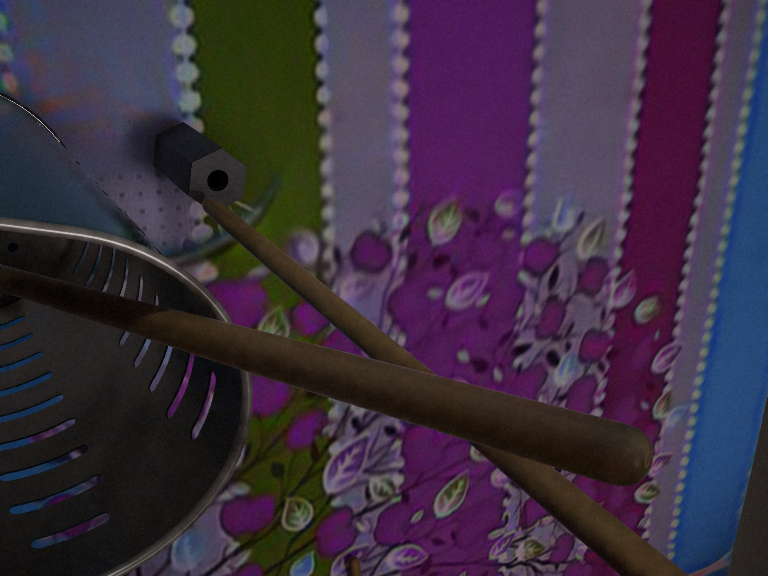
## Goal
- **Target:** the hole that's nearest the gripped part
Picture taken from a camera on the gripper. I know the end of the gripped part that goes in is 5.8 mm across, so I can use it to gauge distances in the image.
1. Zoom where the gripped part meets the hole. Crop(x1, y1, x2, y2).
crop(150, 140, 250, 240)
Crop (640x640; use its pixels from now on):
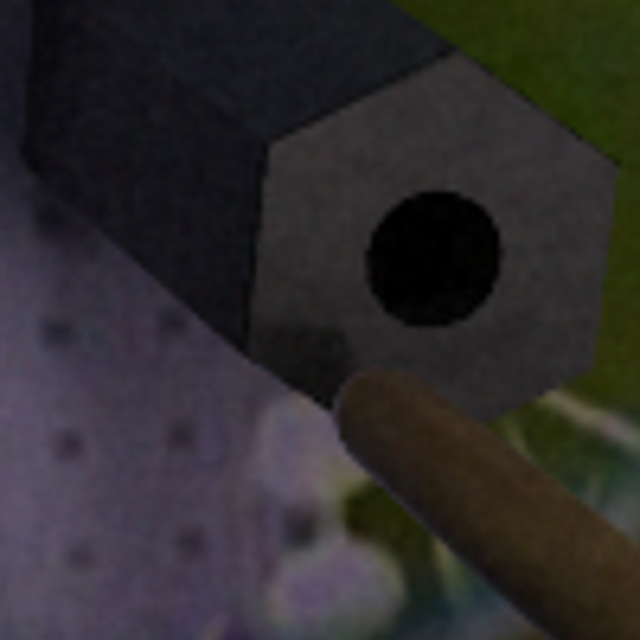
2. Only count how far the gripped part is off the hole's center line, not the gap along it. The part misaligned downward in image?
Yes
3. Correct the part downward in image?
No
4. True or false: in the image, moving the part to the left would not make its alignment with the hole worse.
False
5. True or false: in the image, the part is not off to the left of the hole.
False
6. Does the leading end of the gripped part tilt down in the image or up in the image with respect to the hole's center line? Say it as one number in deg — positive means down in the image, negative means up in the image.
-6
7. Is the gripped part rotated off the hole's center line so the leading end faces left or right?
left
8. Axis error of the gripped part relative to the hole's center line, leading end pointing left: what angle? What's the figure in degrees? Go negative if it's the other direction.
6
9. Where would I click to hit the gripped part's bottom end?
(364, 400)
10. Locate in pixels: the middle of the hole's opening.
(434, 259)
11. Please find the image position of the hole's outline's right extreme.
(502, 249)
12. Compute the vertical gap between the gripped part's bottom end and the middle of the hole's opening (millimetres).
4.4 mm
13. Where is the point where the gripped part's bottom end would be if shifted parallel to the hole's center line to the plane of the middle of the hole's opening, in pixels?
(334, 374)
